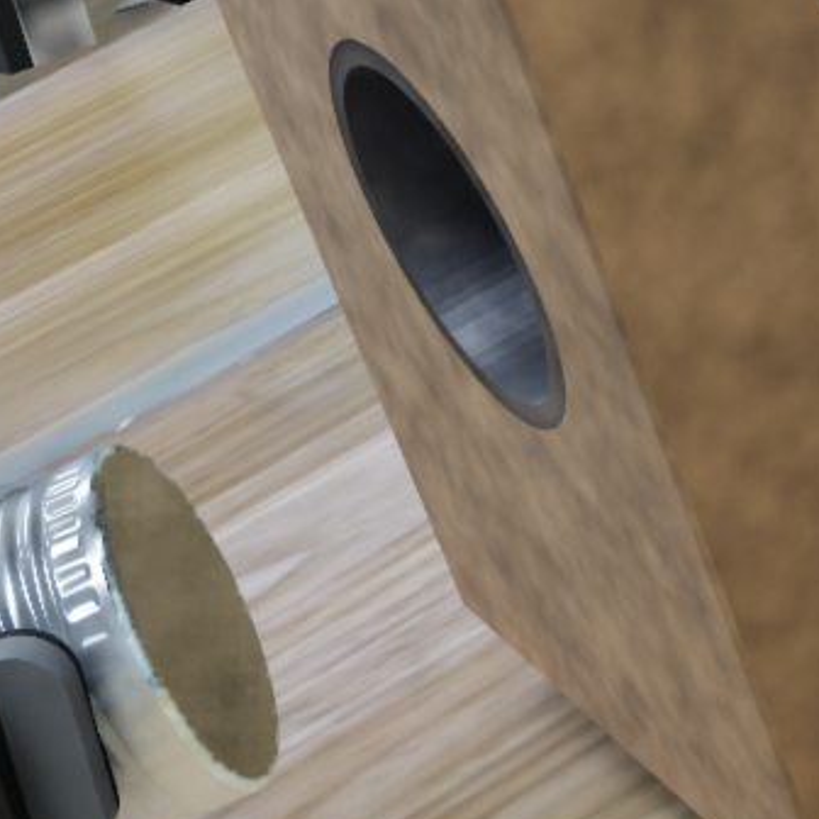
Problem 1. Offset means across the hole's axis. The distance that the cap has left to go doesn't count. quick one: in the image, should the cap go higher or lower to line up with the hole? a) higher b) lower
a
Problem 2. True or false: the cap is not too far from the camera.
False
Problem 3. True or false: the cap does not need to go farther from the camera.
True
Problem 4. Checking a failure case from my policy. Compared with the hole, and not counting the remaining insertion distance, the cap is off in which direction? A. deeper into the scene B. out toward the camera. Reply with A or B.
A
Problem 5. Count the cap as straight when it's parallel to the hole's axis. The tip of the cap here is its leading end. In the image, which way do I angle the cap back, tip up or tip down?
Tip up
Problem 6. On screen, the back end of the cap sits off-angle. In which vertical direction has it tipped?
Up
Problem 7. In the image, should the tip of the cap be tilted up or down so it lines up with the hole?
up
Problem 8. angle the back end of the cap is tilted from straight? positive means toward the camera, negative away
-26°
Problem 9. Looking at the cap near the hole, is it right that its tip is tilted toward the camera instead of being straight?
Yes
